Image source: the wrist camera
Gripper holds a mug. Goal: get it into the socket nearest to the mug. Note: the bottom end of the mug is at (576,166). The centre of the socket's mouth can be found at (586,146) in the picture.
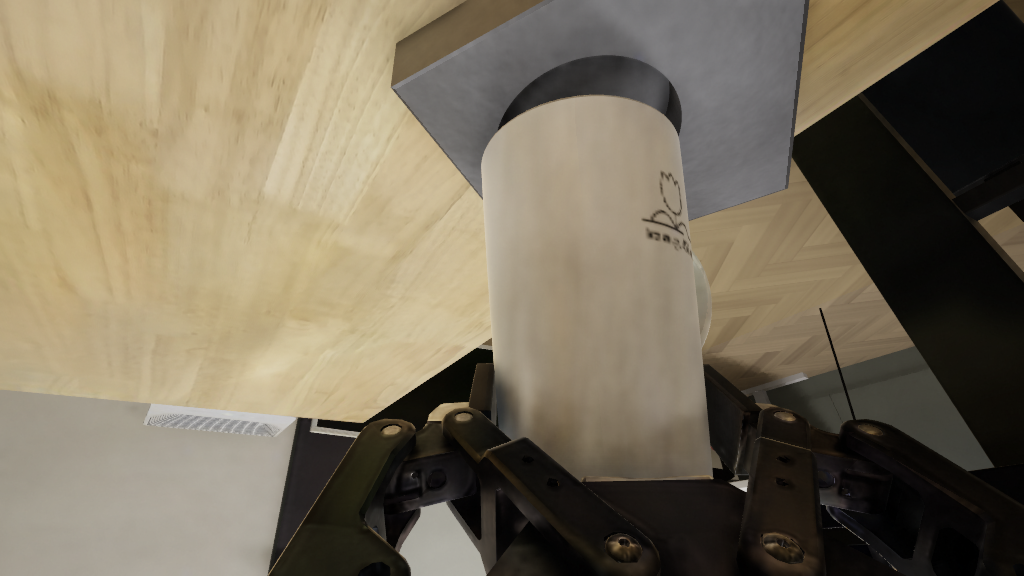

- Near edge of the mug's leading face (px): (556,97)
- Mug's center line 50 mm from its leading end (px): (585,272)
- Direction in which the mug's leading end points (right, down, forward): [-0.02, -0.94, 0.33]
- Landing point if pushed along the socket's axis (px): (570,137)
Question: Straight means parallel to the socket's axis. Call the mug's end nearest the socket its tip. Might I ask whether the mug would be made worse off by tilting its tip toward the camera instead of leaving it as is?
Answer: Yes
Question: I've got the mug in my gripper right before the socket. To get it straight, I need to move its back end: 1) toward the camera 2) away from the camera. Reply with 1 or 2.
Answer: 1
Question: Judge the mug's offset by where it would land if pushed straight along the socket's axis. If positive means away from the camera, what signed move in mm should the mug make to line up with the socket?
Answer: +8.3 mm
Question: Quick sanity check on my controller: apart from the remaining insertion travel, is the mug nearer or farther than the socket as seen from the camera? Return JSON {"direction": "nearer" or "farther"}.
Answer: {"direction": "nearer"}
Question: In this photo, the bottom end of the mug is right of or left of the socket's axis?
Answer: Left
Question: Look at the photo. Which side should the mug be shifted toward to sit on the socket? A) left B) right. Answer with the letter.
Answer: B
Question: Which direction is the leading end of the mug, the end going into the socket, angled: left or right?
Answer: right
